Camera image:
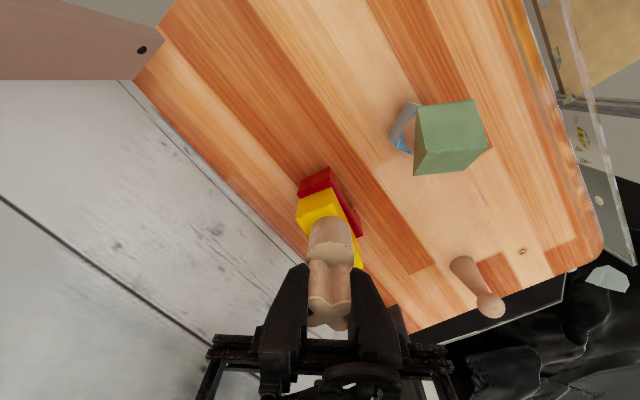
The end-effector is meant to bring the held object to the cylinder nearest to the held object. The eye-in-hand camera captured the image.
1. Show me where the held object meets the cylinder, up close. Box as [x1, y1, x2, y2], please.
[270, 200, 400, 330]
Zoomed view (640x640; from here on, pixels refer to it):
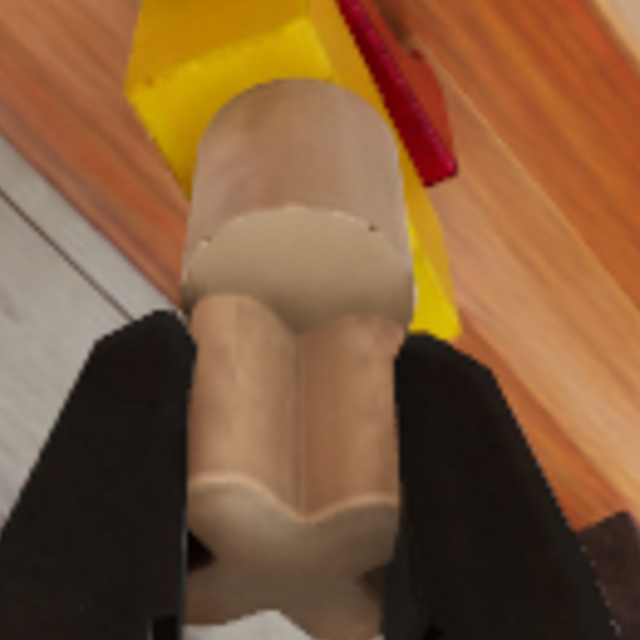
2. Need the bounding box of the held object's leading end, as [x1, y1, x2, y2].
[165, 287, 413, 462]
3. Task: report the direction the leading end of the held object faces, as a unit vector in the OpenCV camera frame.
[0.02, -0.52, 0.85]
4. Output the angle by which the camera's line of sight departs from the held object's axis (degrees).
49°
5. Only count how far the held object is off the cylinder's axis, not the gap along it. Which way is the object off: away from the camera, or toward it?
away
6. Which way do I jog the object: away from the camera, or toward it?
toward
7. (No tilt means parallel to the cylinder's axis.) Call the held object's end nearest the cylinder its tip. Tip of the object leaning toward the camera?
Yes
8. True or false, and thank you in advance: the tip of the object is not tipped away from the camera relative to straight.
True
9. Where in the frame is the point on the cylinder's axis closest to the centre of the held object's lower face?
(297, 312)
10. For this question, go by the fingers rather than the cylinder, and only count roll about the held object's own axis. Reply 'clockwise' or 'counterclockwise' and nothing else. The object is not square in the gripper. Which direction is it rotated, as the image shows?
clockwise
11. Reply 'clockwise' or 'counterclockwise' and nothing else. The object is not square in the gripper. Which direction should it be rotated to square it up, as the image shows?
counterclockwise
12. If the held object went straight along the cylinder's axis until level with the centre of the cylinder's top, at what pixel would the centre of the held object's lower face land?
(284, 370)
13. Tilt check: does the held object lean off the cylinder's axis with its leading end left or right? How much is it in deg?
Left, 1°
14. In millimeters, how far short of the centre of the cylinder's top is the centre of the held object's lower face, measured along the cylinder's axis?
2 mm
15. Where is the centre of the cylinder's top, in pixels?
(297, 303)
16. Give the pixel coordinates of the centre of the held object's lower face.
(284, 379)
